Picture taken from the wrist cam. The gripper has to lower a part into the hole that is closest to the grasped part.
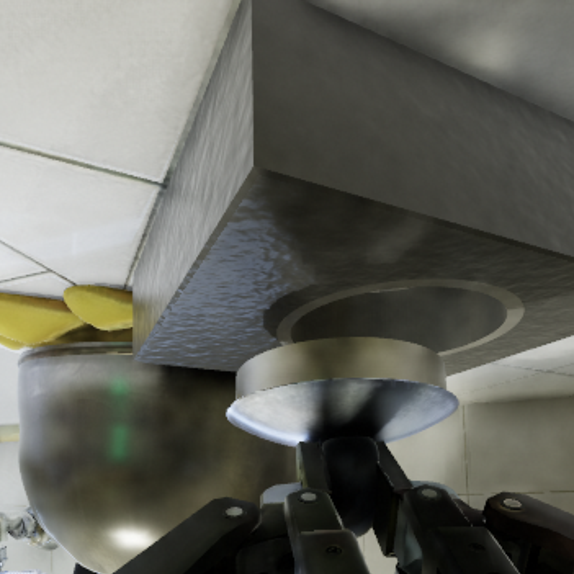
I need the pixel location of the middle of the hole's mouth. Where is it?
(393, 331)
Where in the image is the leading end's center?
(337, 378)
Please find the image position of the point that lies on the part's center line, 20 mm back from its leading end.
(339, 436)
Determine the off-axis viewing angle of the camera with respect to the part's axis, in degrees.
71 deg
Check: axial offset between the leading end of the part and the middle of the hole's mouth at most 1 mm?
No
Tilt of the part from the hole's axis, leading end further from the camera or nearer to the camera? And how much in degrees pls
Further, 5 deg
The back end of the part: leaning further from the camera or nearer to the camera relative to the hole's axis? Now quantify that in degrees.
Nearer, 5 deg
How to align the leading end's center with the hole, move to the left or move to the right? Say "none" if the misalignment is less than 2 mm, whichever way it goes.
Right
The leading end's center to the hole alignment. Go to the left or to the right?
Right
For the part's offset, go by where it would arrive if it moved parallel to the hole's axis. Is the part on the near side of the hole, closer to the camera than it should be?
Yes
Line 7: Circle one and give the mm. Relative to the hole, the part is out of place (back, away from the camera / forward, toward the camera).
Forward, toward the camera, 18.4 mm
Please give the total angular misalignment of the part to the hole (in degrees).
5 deg
